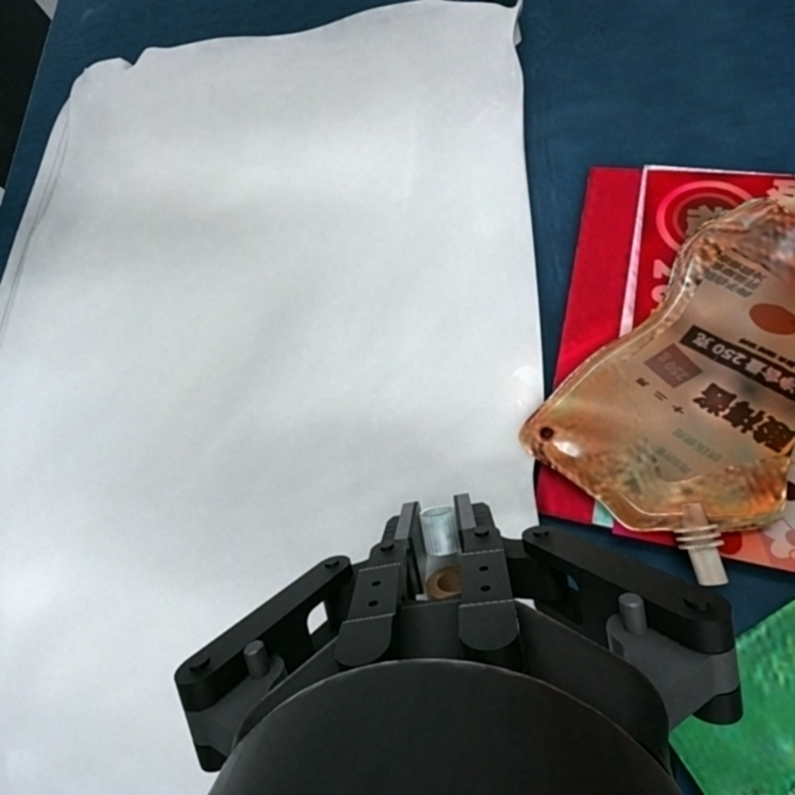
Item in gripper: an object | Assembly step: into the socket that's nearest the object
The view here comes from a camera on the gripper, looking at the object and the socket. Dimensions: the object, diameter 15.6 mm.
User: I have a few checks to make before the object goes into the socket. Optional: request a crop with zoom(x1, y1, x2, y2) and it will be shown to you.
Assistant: zoom(380, 490, 510, 620)
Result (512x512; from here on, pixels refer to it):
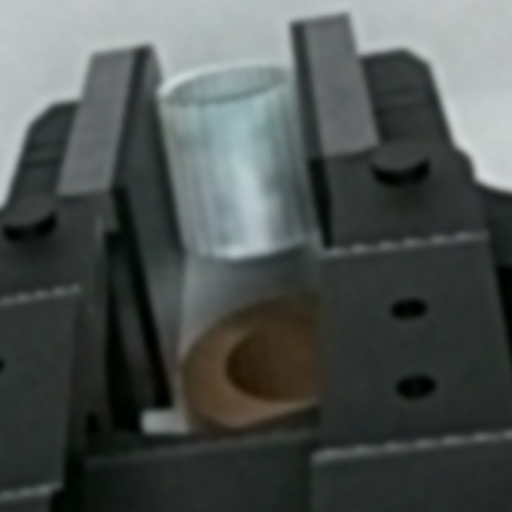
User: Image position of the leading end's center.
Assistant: [254, 233]
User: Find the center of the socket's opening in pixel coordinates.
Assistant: [301, 357]
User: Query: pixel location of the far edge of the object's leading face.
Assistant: [250, 209]
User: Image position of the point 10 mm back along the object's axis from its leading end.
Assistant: [237, 141]
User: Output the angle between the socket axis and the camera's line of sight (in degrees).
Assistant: 60
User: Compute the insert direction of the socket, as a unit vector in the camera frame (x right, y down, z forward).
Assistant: [0.19, 0.97, 0.12]
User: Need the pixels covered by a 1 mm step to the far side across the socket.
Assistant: 5.2
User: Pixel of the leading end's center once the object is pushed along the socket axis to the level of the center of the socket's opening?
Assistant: [274, 336]
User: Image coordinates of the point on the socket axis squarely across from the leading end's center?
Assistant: [280, 251]
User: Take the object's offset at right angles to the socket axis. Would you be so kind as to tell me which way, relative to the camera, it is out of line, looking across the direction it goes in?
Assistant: Away from the camera
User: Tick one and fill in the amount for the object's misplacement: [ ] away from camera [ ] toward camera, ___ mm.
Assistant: Away from camera, 5.0 mm
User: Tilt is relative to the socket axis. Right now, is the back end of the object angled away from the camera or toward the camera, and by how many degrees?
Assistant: Away from the camera, 8 degrees
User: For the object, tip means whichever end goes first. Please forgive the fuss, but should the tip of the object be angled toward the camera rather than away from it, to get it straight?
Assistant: No
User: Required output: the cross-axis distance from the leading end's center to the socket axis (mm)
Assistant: 5.5
